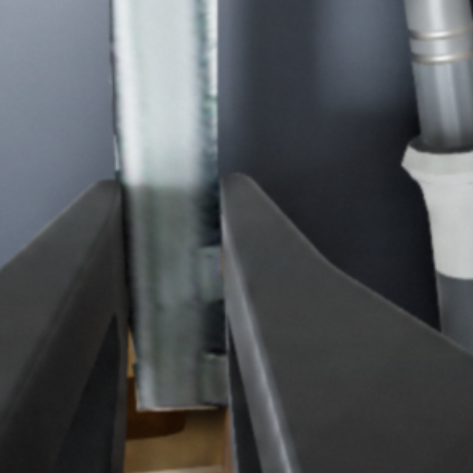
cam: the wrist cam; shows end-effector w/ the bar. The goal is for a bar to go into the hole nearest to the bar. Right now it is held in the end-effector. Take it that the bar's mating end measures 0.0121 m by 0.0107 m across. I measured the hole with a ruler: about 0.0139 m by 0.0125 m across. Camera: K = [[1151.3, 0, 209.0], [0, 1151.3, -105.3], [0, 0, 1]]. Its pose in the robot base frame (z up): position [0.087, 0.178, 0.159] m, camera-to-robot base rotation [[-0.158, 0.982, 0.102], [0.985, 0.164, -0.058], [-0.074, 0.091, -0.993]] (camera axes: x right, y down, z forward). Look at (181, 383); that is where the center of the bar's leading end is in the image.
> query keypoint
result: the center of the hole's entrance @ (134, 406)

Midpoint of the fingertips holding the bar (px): (174, 226)
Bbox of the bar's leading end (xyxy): [134, 352, 230, 417]
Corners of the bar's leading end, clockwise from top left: (137, 356), (225, 352), (230, 412), (134, 417)
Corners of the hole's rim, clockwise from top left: (90, 381), (193, 369), (183, 435), (68, 446)
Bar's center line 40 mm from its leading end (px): (168, 40)
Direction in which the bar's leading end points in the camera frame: [0.03, 0.99, 0.15]
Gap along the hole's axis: 1.8 mm
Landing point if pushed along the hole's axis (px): (184, 398)

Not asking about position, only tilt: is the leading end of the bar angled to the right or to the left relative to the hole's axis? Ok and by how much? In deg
Left, 6°

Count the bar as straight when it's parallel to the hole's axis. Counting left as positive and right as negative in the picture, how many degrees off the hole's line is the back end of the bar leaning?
-6°

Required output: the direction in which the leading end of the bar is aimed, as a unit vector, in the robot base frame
[0.98, 0.19, -0.06]

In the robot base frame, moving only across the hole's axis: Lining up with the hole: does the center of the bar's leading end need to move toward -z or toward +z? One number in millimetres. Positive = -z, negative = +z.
-0.6

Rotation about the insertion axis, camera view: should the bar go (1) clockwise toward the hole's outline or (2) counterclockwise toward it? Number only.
1

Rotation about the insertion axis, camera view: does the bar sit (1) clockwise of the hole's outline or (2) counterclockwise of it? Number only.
2

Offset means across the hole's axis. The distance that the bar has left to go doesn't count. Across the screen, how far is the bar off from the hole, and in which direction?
5.7 mm to the right

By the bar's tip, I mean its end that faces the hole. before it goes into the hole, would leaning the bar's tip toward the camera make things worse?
no

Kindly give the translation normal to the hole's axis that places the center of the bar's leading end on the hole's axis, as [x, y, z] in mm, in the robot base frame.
[1.7, -5.4, 0.6]
